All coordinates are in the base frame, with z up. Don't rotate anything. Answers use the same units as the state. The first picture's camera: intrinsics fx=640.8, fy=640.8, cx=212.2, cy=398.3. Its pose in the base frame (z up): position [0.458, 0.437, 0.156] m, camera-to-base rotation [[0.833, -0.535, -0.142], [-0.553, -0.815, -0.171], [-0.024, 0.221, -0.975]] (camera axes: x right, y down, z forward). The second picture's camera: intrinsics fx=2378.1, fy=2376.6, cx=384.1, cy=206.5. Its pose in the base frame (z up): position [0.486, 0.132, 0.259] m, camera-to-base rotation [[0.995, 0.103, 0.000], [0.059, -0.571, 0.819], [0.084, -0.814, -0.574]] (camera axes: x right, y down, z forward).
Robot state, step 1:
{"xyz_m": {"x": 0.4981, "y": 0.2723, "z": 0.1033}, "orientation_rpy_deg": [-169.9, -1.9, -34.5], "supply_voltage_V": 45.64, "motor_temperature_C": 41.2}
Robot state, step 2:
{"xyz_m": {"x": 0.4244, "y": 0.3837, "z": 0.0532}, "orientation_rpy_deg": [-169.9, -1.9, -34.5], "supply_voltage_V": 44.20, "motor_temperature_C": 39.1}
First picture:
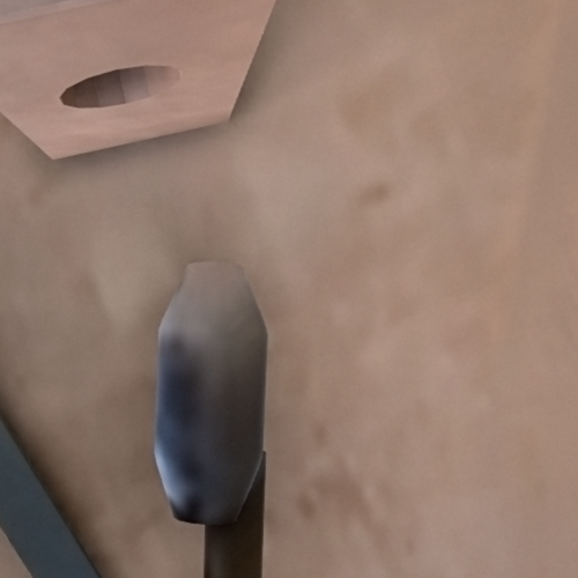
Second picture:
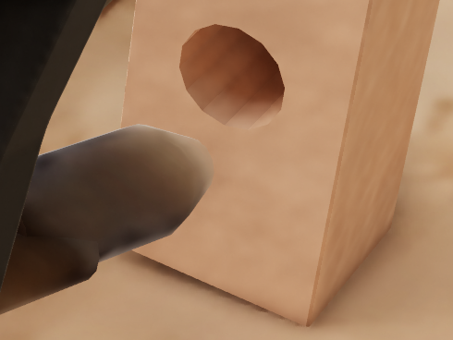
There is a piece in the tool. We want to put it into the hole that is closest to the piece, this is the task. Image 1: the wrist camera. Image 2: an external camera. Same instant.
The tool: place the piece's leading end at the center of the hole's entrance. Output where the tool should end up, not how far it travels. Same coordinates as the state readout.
{"x": 0.4272, "y": 0.4149, "z": 0.0502}
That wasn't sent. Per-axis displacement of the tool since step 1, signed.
{"x": -0.0737, "y": 0.1114, "z": -0.0501}
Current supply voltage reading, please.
44.20 V
